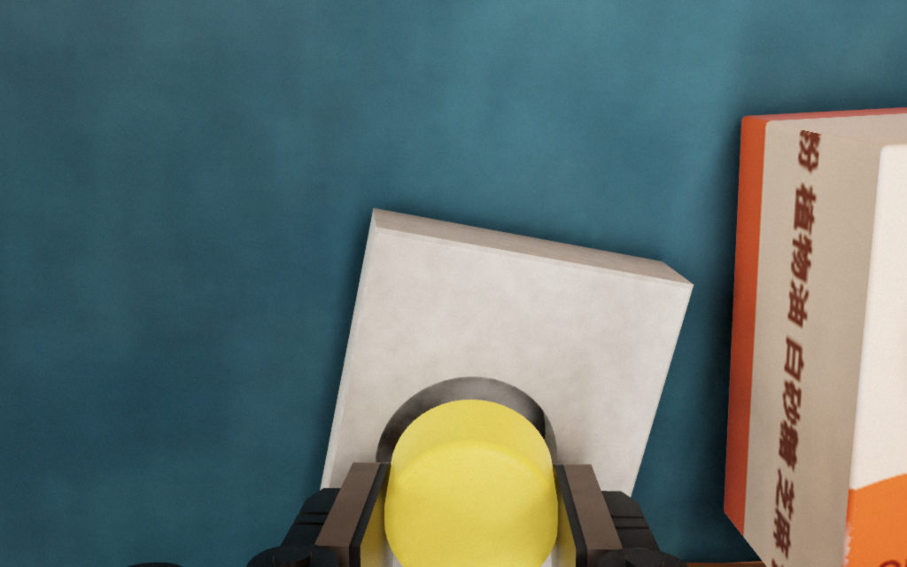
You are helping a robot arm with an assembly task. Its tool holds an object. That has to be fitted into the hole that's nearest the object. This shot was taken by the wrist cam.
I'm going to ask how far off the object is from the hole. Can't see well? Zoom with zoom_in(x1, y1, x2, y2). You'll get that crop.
zoom_in(320, 227, 660, 567)
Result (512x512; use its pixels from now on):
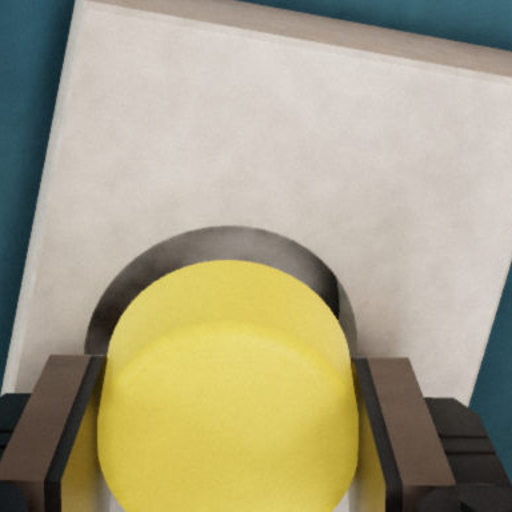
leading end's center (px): (228, 371)
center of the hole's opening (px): (222, 353)
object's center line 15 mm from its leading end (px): (227, 436)
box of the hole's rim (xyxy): [84, 226, 357, 473]
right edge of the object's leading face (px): (347, 345)
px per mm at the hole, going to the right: 7.7
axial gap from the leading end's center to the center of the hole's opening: 0.34 cm
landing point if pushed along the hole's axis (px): (224, 357)
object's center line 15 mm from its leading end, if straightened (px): (246, 435)
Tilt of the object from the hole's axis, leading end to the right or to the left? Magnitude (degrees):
right, 7.9°
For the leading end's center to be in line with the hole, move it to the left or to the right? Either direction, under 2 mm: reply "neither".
neither
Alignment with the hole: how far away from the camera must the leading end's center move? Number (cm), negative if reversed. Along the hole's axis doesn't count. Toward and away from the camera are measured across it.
-0.07
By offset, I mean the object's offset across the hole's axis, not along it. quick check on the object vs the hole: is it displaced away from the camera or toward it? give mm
away from the camera, 0.7 mm
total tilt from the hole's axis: 8.1°
